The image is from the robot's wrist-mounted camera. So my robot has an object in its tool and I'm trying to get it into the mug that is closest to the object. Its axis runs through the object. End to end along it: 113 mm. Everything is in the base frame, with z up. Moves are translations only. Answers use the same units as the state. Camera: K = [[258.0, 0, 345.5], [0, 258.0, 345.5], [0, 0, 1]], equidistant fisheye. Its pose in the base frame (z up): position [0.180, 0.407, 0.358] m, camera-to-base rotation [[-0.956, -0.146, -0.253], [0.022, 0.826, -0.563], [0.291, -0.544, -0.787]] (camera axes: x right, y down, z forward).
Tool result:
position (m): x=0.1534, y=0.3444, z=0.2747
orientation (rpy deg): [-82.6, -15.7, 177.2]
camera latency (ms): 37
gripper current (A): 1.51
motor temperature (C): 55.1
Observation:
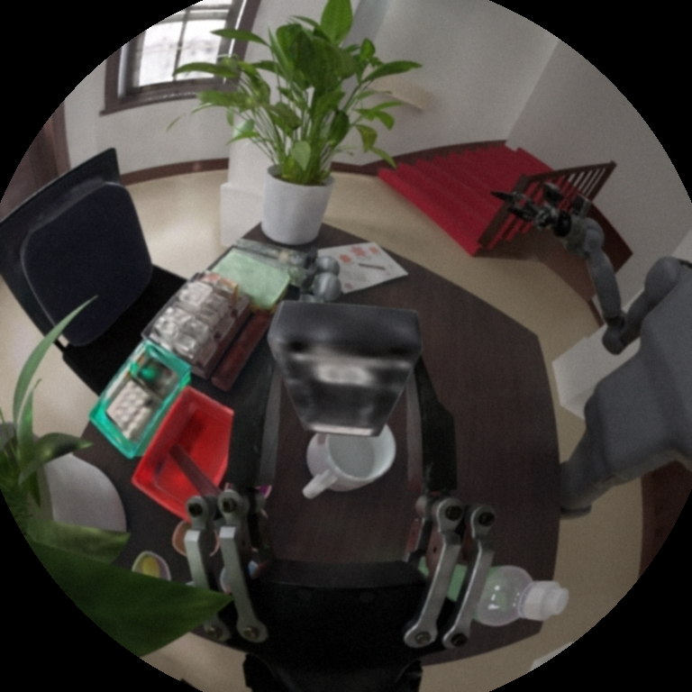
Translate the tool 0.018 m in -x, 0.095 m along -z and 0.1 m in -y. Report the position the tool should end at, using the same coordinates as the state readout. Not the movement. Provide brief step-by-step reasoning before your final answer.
Now at x=0.1534, y=0.3444, z=0.2747
Move by x=-0.0180, y=-0.1000, z=-0.0950
x: 0.1534 - 0.0180 = 0.1354
y: 0.3444 - 0.1000 = 0.2444
z: 0.2747 - 0.0950 = 0.1797
So: x=0.1354, y=0.2444, z=0.1797

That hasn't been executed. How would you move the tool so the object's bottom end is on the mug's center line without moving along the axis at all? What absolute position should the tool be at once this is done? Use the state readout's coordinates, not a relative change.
x=0.1032, y=0.3370, z=0.2747

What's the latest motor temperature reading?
55.1 C
